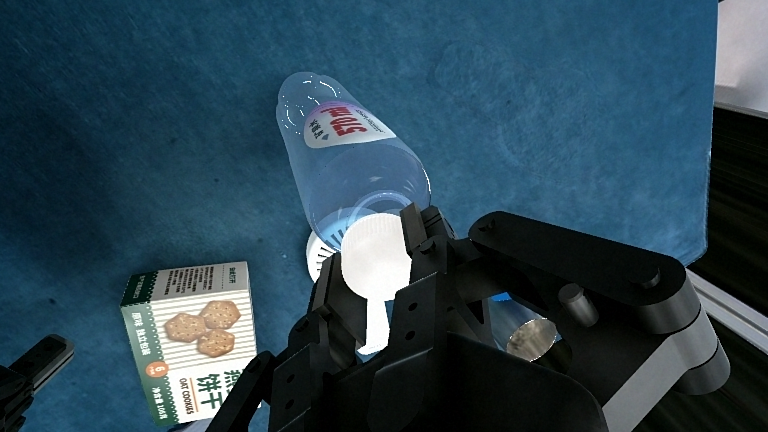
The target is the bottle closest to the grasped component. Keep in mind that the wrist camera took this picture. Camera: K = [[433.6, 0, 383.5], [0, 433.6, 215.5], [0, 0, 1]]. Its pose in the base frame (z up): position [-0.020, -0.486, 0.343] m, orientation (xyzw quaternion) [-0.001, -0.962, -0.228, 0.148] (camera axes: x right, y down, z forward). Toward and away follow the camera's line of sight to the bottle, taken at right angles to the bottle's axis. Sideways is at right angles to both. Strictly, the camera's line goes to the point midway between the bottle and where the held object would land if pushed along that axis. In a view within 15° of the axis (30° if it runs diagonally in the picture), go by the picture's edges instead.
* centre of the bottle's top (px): (383, 226)
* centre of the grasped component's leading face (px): (380, 248)
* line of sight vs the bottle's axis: 33°
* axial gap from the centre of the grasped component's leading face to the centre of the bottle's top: 12.6 mm
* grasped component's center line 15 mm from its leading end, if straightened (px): (392, 268)
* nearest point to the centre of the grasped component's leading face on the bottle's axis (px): (392, 241)
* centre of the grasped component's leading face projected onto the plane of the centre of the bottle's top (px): (372, 233)

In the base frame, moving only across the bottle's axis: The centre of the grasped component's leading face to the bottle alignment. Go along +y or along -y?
-y

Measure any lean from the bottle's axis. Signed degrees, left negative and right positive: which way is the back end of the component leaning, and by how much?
-12°

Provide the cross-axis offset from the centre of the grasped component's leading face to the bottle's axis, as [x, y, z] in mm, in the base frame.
[-4.6, -2.8, 0.0]

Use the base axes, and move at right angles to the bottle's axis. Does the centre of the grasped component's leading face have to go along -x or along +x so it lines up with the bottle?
-x

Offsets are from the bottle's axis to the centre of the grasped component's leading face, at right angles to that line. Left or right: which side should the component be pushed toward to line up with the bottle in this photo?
right

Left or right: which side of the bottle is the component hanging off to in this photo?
left

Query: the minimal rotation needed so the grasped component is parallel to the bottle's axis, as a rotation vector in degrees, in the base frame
[2, -13, 0]
